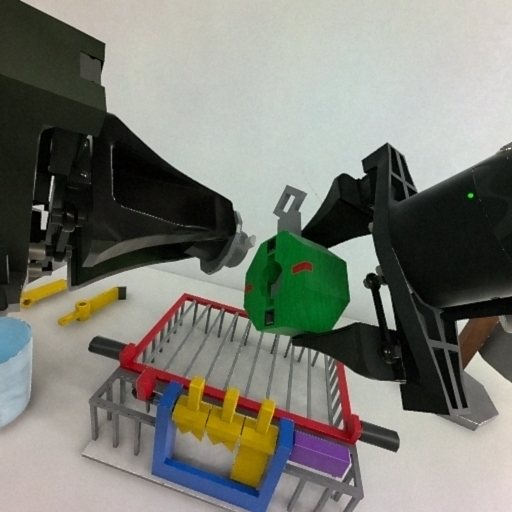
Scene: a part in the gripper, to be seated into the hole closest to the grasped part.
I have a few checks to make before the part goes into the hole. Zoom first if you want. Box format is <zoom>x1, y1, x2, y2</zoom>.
<zoom>190, 190, 330, 330</zoom>
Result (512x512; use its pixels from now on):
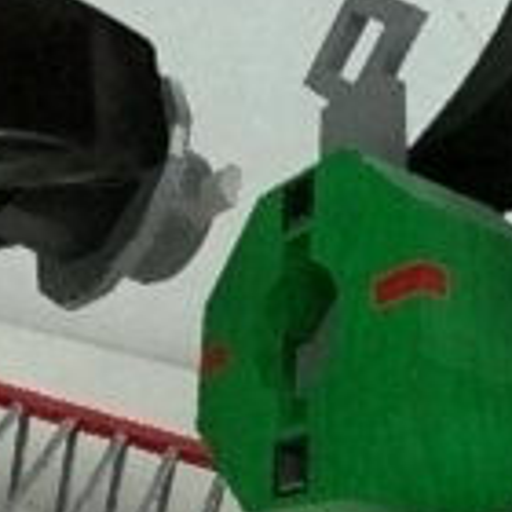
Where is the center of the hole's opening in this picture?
(295, 325)
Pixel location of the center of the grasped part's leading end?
(180, 224)
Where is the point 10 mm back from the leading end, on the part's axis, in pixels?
(131, 200)
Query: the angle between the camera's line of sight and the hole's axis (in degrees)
55°
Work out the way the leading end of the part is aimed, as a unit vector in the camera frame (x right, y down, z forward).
[0.77, 0.38, 0.52]
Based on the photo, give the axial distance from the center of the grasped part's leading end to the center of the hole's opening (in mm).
30.1 mm
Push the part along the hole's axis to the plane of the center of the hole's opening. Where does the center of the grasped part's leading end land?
(318, 270)
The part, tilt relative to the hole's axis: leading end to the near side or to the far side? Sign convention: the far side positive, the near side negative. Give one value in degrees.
1
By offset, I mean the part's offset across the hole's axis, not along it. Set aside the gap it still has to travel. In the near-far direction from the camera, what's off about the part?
It's too near the camera.
